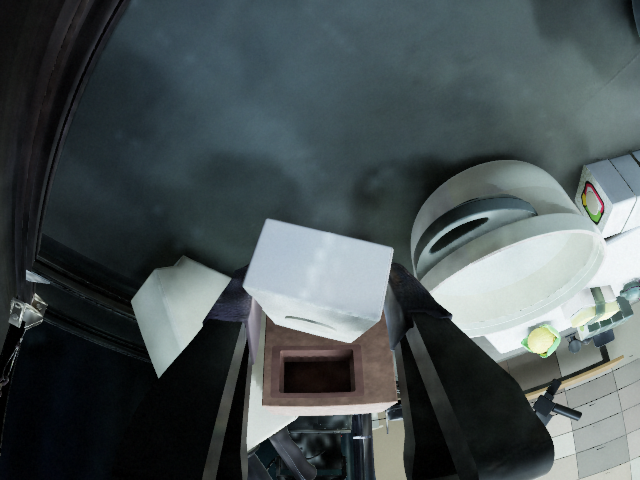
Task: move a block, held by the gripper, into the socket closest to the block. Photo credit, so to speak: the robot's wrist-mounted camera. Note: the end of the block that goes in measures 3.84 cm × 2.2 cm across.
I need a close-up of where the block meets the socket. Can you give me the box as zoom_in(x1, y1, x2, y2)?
zoom_in(110, 80, 470, 440)
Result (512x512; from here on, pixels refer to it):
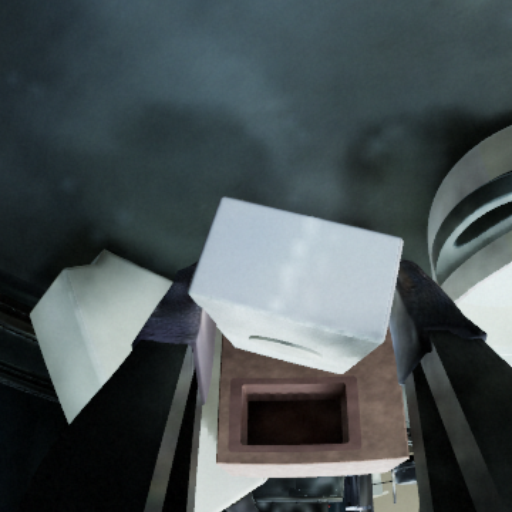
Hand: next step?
Swing the block's rear end 14.3° farther from the camera, pivoting on its leading end. Roll it 15.4° counterclockwise, as seen from its rear end. Move the block 1 mm left and 22 mm closer to the camera. Then push it straight in.
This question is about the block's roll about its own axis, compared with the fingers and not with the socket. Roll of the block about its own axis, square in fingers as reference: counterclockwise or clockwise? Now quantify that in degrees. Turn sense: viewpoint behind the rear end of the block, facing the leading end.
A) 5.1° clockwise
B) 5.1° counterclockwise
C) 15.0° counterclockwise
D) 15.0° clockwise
D
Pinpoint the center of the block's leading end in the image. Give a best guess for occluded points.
(296, 330)
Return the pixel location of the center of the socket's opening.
(294, 414)
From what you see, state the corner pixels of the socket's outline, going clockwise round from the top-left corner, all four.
(241, 384), (345, 382), (349, 443), (240, 445)
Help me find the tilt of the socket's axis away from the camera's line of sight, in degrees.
13.8°
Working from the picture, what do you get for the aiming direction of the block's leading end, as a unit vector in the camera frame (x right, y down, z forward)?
[-0.01, 0.39, 0.92]
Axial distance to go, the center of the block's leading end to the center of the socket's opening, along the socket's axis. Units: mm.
Unclear when looking along the axis: roughly 19 to 38 mm. A side view would settle it.
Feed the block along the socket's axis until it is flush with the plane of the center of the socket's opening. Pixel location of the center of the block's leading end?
(296, 362)
